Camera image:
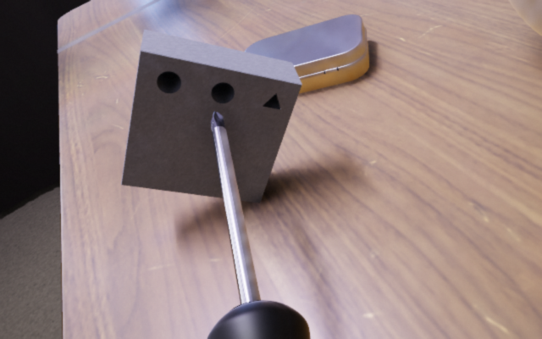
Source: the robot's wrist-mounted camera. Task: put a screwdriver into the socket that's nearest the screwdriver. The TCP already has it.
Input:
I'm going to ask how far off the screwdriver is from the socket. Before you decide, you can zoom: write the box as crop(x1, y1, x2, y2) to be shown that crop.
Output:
crop(170, 60, 270, 160)
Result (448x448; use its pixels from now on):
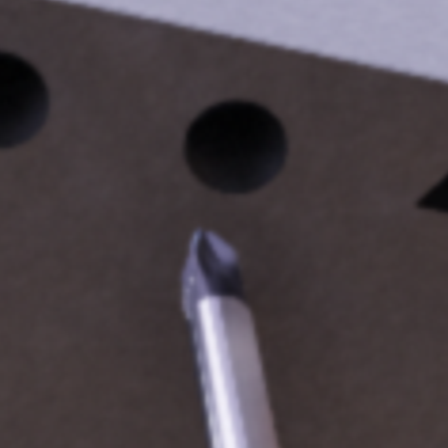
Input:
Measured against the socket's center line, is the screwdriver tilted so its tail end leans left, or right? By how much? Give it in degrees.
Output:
2° right
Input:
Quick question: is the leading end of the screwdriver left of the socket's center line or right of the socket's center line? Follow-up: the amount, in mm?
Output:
4 mm left
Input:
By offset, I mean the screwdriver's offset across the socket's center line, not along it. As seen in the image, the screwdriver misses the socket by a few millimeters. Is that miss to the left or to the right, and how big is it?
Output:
To the left, 4 mm
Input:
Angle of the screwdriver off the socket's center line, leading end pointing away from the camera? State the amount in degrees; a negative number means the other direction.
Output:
-6
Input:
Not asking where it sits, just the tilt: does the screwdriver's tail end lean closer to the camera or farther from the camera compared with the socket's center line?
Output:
farther
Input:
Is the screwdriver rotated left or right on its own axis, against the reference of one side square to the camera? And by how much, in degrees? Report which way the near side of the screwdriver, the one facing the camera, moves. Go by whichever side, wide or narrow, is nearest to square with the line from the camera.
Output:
21° right
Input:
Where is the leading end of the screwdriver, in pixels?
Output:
(203, 236)
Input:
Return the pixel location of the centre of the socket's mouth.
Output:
(235, 147)
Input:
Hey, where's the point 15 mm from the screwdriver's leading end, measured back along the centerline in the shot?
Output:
(220, 328)
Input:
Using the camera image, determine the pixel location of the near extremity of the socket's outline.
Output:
(230, 100)
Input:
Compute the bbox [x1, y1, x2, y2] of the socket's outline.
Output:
[183, 100, 287, 194]
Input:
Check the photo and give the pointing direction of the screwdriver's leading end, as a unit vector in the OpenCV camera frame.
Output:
[-0.19, -0.66, 0.73]
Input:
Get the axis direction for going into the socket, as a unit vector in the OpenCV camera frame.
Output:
[-0.15, -0.58, 0.80]
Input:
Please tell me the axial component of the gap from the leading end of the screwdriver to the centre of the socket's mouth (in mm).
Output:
18
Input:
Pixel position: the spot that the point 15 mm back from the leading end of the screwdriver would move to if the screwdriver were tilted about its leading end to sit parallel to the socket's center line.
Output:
(212, 315)
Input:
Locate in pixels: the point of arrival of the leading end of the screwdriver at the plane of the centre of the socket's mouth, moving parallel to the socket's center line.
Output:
(194, 151)
